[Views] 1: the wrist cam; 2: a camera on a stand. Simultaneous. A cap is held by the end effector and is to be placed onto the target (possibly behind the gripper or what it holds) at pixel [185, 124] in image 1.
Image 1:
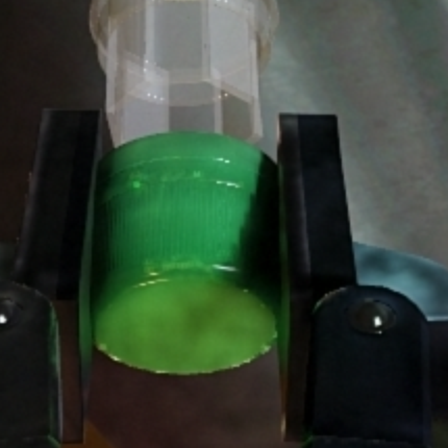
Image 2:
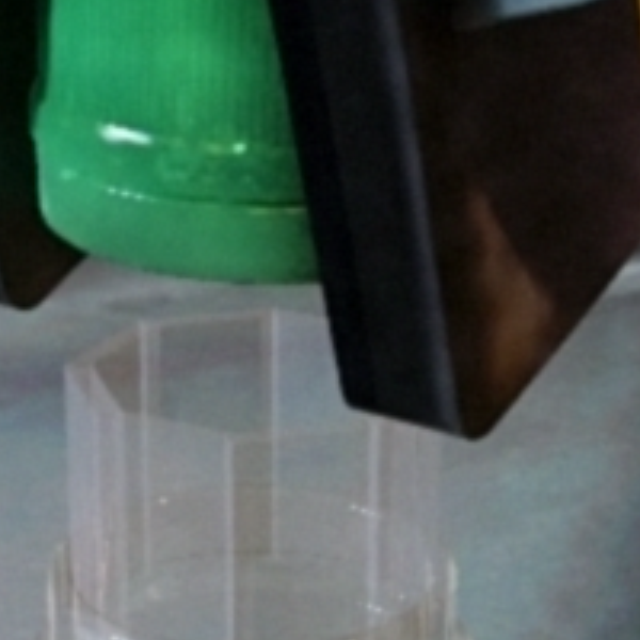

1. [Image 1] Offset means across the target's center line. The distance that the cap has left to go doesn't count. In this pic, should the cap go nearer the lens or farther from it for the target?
Nearer
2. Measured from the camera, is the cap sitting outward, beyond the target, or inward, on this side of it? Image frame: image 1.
Outward
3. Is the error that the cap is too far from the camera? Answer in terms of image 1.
Yes
